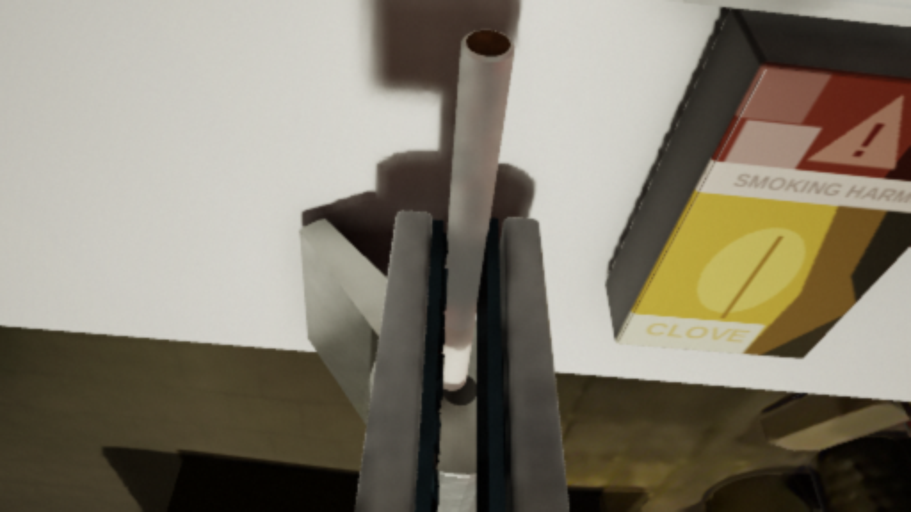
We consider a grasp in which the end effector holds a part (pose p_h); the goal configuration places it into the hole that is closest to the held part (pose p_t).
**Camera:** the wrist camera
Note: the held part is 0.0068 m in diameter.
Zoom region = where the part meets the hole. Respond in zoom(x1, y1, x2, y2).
zoom(380, 260, 560, 440)
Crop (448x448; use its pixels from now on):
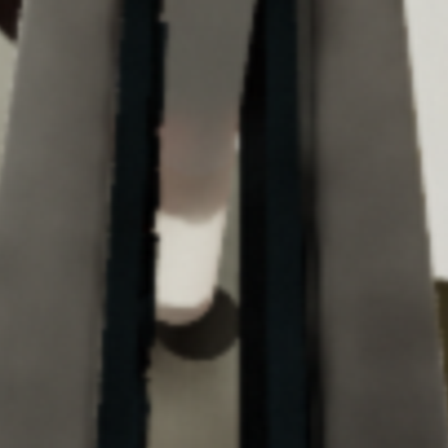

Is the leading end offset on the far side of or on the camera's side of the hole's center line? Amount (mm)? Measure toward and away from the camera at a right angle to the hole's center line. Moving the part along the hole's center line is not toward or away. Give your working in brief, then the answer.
Leading end at (176, 292), hole at (195, 319)
Gap along the axis ≈ 3.5 mm
Pushed straight in, it lands at (172, 311)
Its miss has a component of 1.4 px away from the camera
Scale that way ≈ 9.24 px/mm
Offset = 1.4 / 9.24 = 0.2 mm
=> Far side, 0.2 mm

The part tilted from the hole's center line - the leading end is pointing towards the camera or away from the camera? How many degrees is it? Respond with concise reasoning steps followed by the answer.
If it were straight, the part would be seen about 31° from end-on
It's seen about 28° from end-on
Its tail end leans 31 - 28 = 3° towards the camera, so its leading end points away from the camera
=> Away, 3°

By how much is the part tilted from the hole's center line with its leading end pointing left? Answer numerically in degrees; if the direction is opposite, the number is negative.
-3

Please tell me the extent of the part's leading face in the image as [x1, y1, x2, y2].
[139, 260, 213, 326]

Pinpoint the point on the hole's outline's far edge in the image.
(205, 280)

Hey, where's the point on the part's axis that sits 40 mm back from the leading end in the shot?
(204, 36)

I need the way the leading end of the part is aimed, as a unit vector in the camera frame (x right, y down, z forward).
[-0.06, 0.62, 0.78]

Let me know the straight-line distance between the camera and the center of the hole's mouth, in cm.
15.5 cm

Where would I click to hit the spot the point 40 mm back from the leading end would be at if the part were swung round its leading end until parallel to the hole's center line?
(242, 17)
